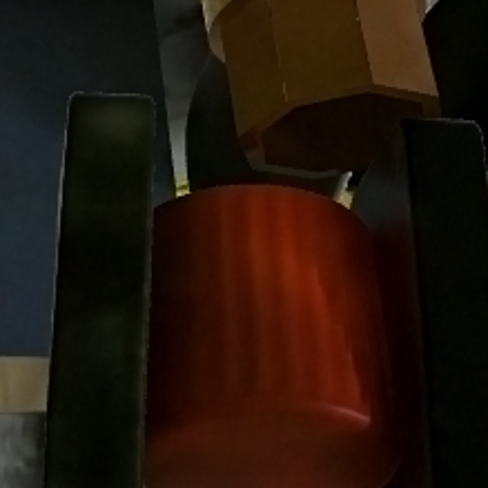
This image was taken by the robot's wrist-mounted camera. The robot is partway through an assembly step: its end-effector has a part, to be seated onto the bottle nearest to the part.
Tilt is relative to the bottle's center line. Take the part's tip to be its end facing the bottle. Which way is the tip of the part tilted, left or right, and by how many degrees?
Right, 4 degrees
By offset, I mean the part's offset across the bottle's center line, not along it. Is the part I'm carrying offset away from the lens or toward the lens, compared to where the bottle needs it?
It's offset away from the lens.
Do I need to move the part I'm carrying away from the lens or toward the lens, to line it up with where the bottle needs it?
I need to move it toward the lens.
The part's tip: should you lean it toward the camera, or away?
toward
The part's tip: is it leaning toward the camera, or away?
away
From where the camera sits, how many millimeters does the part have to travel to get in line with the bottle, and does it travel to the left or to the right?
10 mm, to the right
